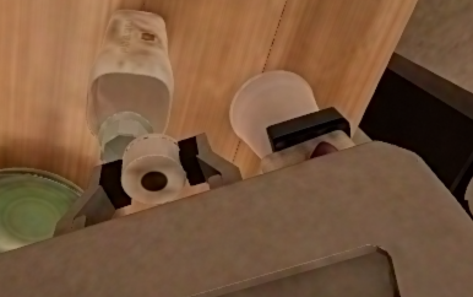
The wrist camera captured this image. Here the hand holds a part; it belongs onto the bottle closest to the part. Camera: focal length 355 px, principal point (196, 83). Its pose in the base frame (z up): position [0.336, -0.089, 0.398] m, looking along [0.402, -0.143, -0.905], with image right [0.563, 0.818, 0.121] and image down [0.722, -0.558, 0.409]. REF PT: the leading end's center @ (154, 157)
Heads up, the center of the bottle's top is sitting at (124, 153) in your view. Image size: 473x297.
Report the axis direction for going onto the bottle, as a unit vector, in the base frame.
[0.00, 0.00, -1.00]
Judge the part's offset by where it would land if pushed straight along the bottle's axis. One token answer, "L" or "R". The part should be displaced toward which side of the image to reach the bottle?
L
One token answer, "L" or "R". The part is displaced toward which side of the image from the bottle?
R
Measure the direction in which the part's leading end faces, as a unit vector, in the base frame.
[-0.05, 0.05, -1.00]
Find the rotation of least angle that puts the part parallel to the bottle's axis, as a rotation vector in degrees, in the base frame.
[-3, -3, 0]
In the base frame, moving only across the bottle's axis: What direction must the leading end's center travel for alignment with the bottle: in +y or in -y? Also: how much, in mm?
-y, 12 mm
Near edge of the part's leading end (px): (155, 132)
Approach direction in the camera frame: [-0.12, -0.41, 0.90]
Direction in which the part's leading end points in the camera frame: [-0.11, -0.48, 0.87]
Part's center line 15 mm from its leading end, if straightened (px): (154, 176)
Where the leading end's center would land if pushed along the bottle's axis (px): (154, 152)
